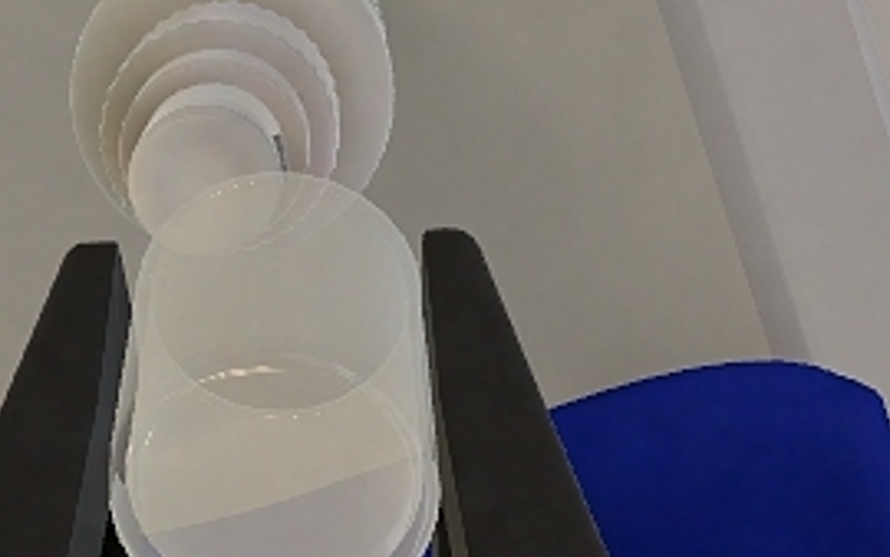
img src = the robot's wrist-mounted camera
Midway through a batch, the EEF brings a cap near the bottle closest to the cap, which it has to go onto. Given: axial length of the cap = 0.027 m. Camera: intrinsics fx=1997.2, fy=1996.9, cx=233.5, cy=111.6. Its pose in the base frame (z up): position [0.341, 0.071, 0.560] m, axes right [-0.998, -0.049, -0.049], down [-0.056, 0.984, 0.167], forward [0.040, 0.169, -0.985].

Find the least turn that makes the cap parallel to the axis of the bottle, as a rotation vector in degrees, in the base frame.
[14, 2, 0]

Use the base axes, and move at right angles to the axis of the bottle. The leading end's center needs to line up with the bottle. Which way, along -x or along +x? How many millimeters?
7.4 mm +x

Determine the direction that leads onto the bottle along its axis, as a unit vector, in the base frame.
[0.00, 0.00, -1.00]

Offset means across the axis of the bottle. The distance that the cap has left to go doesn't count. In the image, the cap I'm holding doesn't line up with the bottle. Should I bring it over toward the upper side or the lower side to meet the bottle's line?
upper

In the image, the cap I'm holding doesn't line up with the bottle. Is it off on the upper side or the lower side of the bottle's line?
lower

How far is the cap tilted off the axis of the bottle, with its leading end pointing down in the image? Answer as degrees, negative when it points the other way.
-14

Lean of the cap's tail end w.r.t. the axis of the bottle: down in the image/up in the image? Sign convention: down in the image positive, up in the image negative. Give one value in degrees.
14

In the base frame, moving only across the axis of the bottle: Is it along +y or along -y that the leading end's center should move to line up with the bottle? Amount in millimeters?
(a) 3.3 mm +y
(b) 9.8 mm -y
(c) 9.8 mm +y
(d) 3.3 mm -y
d
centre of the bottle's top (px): (203, 183)
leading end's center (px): (278, 297)
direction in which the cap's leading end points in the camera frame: [0.03, -0.40, 0.92]

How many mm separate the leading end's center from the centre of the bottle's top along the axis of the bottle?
Can't tell exactly from nearly end-on: about 12 to 31 mm. A look from the side would settle it.
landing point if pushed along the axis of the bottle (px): (286, 224)
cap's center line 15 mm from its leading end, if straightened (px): (273, 354)
